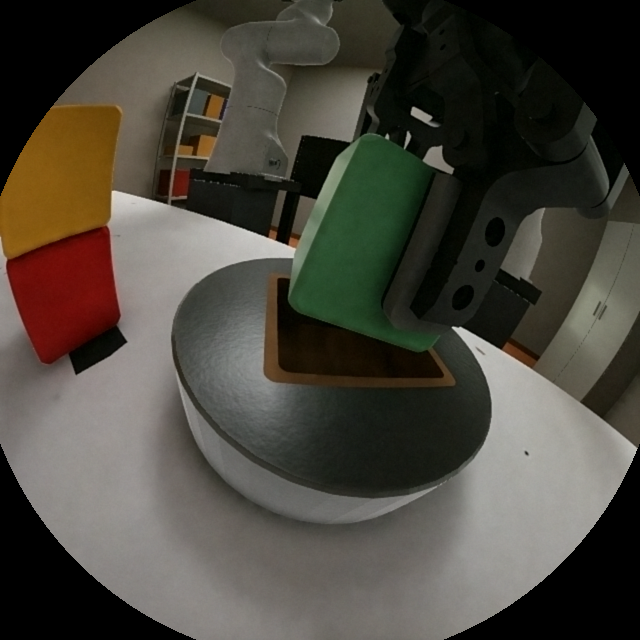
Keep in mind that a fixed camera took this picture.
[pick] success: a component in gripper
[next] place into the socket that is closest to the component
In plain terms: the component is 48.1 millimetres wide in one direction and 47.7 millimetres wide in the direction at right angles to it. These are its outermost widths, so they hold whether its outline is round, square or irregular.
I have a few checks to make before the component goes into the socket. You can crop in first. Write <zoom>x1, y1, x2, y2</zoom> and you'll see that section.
<zoom>220, 140, 530, 450</zoom>
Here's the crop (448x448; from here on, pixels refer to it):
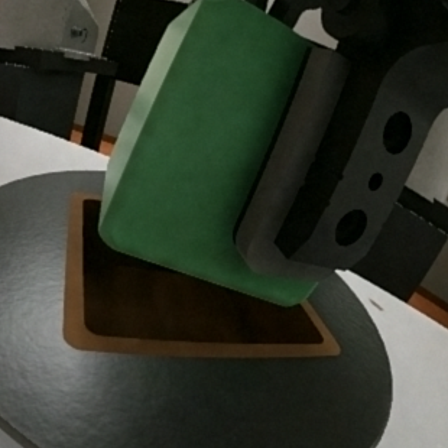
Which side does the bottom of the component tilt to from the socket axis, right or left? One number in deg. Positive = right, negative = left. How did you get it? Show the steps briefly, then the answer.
Bottom at (190, 230)
30 mm back along its center line: (247, 123)
If it were straight, that would be at (231, 117)
The difference has a component of 17.1 px right
At about 4.42 px/mm, that's 17.1 / 4.42 = 3.9 mm
Its top leans asin(3.9 / 30) = 7° that way, so its bottom points left
So: -7
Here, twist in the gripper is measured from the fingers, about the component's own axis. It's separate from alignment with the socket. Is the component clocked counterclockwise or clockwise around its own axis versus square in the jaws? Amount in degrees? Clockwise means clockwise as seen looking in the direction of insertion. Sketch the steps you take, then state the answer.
Across its bottom, its midline runs from (101, 197) to (264, 259)
Square in the fingers, that would run from (101, 201) to (260, 254)
So it's rolled about 6° clockwise
So: Clockwise, 6 degrees
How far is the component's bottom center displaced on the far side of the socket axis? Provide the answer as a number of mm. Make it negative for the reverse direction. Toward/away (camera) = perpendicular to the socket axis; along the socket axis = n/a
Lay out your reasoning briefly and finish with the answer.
Bottom at (190, 230), socket at (193, 261)
Gap along the axis ≈ 3.7 mm
Pushed straight in, it lands at (185, 242)
Its miss has a component of 15.0 px farther from the camera
Scale that way ≈ 1.86 px/mm
Offset = 15.0 / 1.86 = 8.1 mm
So: 8.1
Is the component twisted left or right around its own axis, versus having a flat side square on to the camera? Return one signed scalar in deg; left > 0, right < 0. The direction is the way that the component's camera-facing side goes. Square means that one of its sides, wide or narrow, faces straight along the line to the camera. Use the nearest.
-22
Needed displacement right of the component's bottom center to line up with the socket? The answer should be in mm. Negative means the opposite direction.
3.4
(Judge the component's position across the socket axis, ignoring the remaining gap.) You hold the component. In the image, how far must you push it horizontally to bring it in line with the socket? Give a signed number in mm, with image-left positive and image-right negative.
-3.4 mm
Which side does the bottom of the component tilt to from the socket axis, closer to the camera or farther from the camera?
Closer
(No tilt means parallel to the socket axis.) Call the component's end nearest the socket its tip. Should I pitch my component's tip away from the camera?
Yes.
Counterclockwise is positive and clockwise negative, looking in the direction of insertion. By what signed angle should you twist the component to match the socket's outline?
+6°
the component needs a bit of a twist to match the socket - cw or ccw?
ccw
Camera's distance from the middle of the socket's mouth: 8.1 cm
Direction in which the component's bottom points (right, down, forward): [-0.40, 0.79, 0.47]
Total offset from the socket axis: 8.8 mm
